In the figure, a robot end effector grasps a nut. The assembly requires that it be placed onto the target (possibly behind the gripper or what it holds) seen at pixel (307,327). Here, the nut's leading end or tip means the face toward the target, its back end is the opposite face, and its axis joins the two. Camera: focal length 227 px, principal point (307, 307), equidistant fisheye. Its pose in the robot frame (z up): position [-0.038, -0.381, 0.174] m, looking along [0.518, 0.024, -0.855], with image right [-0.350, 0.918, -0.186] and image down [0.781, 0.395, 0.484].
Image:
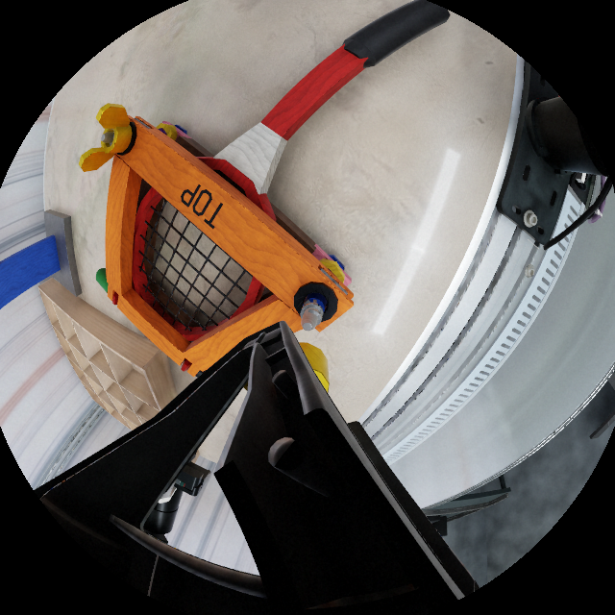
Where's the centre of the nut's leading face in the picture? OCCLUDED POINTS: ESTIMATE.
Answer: (299, 363)

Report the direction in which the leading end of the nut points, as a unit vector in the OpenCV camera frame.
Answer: [0.02, -0.43, 0.90]

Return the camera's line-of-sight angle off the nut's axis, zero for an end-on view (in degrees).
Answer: 40.0

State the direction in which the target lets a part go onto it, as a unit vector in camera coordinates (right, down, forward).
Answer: [0.19, -0.48, 0.85]

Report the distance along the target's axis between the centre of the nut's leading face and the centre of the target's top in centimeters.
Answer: 2.6 cm

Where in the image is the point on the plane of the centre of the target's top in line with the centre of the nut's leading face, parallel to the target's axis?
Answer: (311, 327)

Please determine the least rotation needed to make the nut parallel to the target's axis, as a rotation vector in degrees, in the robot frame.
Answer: [7, 7, 0]

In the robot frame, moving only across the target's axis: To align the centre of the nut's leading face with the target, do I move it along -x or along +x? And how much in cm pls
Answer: 0.0 cm

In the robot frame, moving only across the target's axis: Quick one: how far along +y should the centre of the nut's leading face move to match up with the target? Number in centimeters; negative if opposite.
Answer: -0.2

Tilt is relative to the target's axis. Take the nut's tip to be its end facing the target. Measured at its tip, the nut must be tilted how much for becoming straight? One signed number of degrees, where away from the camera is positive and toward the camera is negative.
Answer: -6.1°

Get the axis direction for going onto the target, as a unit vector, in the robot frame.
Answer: [0.00, 0.00, -1.00]

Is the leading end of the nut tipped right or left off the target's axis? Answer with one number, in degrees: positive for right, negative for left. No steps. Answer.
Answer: -8.1

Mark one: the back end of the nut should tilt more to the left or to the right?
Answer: left
